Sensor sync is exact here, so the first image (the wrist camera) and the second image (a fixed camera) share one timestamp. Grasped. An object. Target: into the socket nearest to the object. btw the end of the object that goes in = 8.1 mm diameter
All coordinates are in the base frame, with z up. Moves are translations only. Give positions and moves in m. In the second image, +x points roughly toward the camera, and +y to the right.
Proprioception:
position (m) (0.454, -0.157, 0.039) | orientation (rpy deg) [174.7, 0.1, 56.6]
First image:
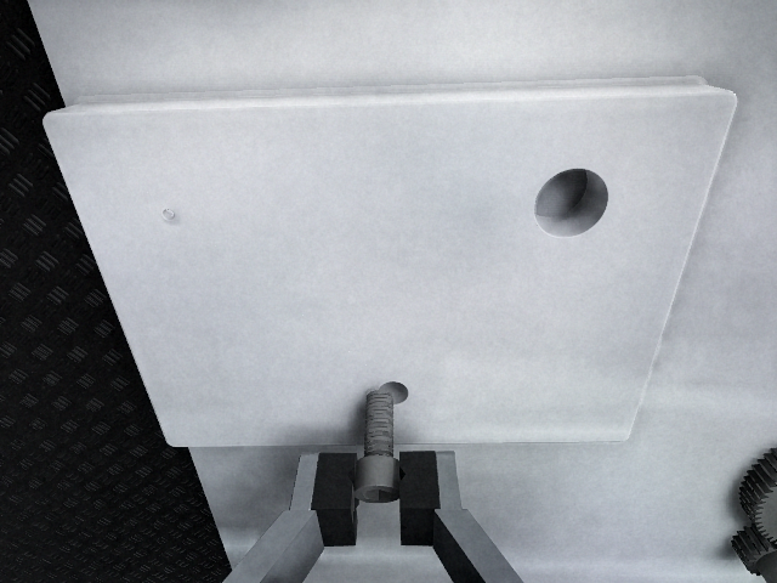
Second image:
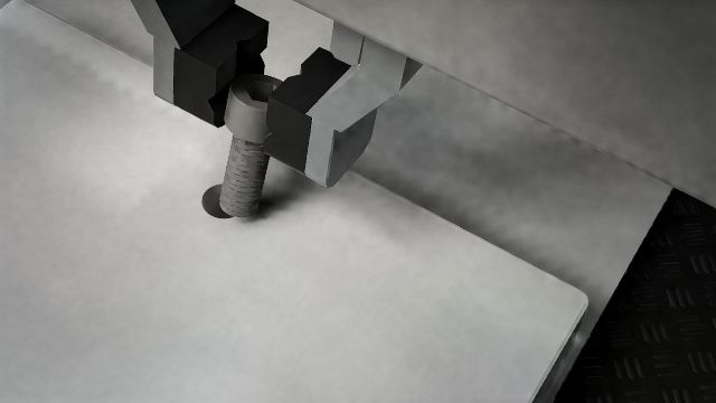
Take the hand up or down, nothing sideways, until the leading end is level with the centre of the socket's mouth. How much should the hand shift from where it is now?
(0.000, 0.000, -0.002)
